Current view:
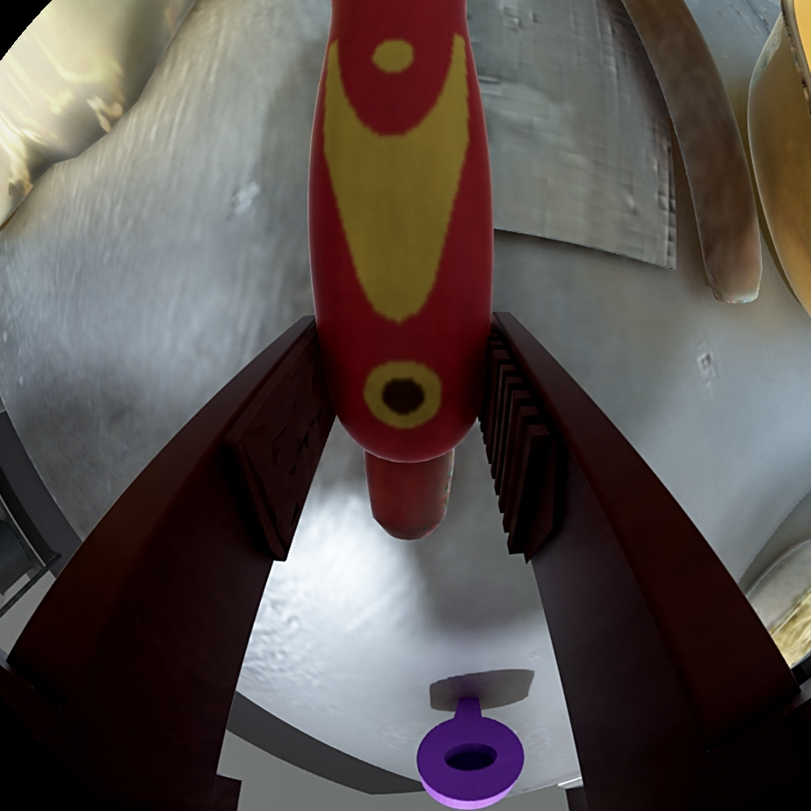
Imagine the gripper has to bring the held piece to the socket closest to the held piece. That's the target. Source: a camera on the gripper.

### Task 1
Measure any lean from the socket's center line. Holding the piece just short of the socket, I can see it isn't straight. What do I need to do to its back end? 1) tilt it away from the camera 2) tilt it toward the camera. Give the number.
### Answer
1
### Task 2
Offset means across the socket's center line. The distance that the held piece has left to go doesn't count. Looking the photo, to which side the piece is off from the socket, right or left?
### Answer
Left
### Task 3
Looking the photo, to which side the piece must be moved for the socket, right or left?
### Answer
Right
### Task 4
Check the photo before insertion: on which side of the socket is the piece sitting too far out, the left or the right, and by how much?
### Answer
The left, 20.2 mm
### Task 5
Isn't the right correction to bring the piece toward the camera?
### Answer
No
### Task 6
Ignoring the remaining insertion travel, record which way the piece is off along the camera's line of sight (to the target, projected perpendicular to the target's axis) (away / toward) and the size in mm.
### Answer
Toward, 10.8 mm
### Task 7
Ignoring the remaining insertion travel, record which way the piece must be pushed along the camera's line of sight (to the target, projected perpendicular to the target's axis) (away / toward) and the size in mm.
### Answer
Away, 10.8 mm
